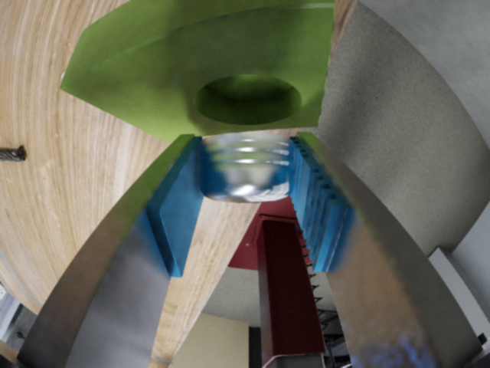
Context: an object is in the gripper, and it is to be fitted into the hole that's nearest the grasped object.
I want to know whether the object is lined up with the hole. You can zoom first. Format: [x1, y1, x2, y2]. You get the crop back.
[120, 40, 350, 270]
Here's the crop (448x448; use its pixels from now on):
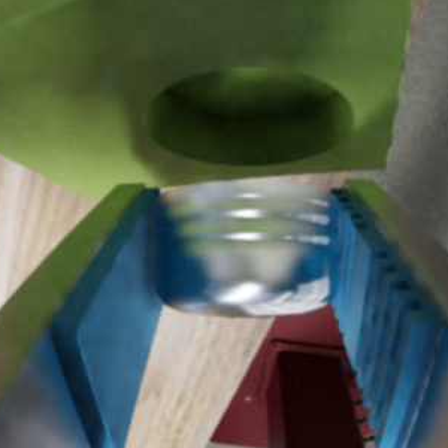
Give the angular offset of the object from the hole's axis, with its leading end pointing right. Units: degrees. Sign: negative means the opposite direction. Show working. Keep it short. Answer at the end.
Leading end at (246, 201)
20 mm back along its center line: (247, 310)
If it were straight, that would be at (247, 310)
The difference has a component of 1.0 px left
At about 5.53 px/mm, that's 1.0 / 5.53 = 0.2 mm
Its back end leans asin(0.2 / 20) = 1° that way, so its leading end points right
Answer: 1
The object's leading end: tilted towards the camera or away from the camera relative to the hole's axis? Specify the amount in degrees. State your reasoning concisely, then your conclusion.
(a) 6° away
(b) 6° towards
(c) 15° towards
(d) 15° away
If it were straight, the object would be seen about 73° from end-on
It's seen about 79° from end-on
Its back end leans 79 - 73 = 6° away from the camera, so its leading end points towards the camera
Answer: b
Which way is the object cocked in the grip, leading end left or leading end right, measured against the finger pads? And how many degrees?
1° right
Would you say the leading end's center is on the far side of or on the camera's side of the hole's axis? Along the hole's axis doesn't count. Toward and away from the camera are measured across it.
far side
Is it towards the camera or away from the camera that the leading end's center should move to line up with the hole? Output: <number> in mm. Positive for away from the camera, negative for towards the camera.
-5.6
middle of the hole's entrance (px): (249, 127)
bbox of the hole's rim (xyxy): [143, 67, 354, 165]
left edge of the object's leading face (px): (157, 203)
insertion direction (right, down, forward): [-0.01, -0.99, 0.12]
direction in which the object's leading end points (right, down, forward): [0.00, -1.00, 0.01]
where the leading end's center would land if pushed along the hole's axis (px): (246, 140)
